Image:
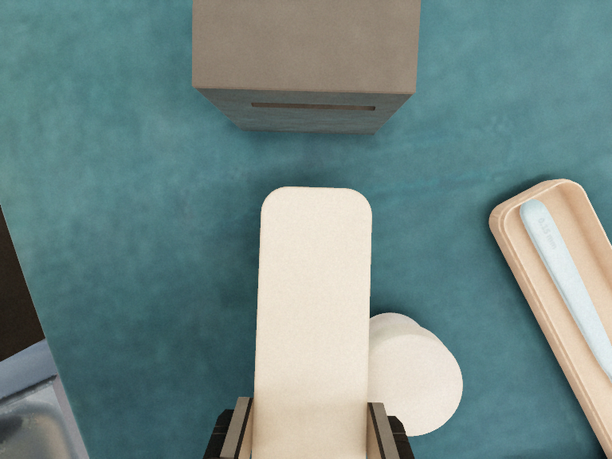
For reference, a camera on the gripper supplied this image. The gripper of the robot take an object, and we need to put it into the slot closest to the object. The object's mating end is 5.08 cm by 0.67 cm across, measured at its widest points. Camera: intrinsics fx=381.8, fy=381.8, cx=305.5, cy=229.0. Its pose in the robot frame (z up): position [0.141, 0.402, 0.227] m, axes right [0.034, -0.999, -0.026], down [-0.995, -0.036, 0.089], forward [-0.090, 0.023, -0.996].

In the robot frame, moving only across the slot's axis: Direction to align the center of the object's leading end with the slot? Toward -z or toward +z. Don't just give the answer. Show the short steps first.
Move to the right ≈ -3.0 mm, along [0.00, -1.00, -0.01]
Move further from the camera ≈ -12.2 mm, along [0.00, 0.01, -1.00]
z: -3.0 × -0.01 + -12.2 × -1.0 = 12.2 mm
Answer: +z

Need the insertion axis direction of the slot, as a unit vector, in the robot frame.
[1.00, 0.00, 0.00]

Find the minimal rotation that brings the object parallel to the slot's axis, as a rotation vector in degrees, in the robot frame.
[0, -8, 0]

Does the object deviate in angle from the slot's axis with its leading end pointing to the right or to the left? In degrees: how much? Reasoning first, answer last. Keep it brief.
Leading end at (317, 187)
50 mm back along its center line: (313, 296)
If it were straight, that would be at (313, 293)
The difference has a component of 0.4 px to the right
At about 2.16 px/mm, that's 0.4 / 2.16 = 0.2 mm
Its tail end leans asin(0.2 / 50) = 0° that way
Answer: 0°

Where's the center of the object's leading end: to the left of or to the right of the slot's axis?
Right

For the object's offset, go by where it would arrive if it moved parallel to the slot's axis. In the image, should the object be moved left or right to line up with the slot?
Left

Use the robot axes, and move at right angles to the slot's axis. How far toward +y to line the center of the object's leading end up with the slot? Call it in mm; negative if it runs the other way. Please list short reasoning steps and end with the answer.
Move to the right ≈ -3.0 mm, along [0.00, -1.00, -0.01]
Move further from the camera ≈ -12.2 mm, along [0.00, 0.01, -1.00]
y: -3.0 × -1.0 + -12.2 × 0.01 = 2.9 mm
Answer: 2.9

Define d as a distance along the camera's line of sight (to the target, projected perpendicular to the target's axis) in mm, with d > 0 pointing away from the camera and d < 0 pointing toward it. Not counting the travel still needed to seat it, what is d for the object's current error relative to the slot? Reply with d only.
12.2

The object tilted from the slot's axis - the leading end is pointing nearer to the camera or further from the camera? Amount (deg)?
Further, 8°

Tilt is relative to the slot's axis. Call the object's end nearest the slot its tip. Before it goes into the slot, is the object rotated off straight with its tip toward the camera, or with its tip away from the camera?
It's rotated with its tip away from the camera.

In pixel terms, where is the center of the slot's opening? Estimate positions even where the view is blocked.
(313, 106)

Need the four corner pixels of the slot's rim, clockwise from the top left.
(249, 102), (377, 106), (374, 110), (252, 106)

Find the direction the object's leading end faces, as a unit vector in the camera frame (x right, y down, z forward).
[0.03, -1.00, 0.05]

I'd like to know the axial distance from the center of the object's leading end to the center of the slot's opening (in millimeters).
33.7 mm

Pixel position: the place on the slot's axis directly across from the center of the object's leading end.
(310, 186)

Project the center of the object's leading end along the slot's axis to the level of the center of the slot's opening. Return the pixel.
(319, 112)
